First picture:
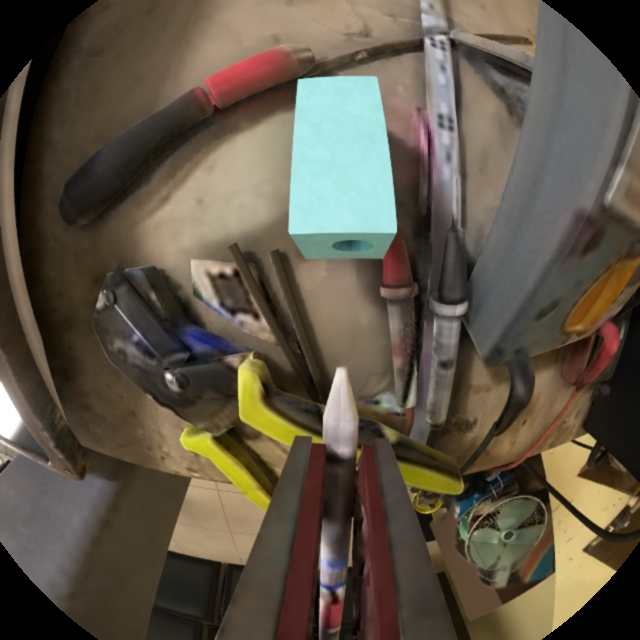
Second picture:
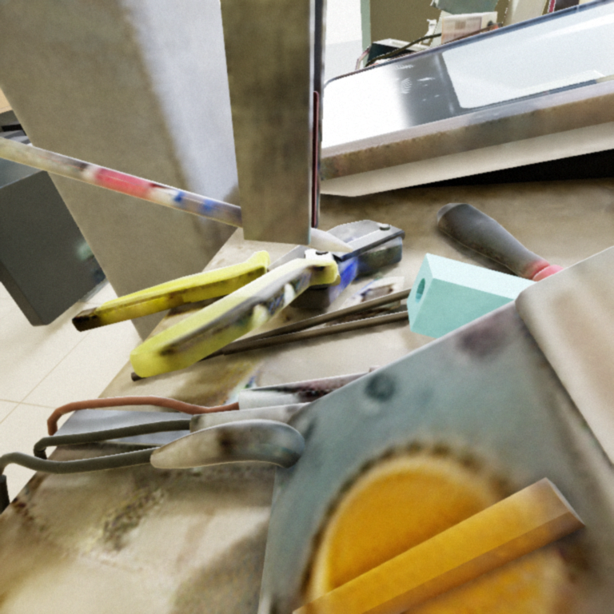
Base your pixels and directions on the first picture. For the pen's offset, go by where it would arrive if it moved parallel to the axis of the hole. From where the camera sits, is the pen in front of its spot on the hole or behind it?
in front
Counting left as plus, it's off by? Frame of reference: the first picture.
2.3 mm
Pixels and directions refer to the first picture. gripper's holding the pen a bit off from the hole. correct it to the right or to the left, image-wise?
to the right
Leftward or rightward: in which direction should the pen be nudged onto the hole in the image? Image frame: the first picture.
Rightward
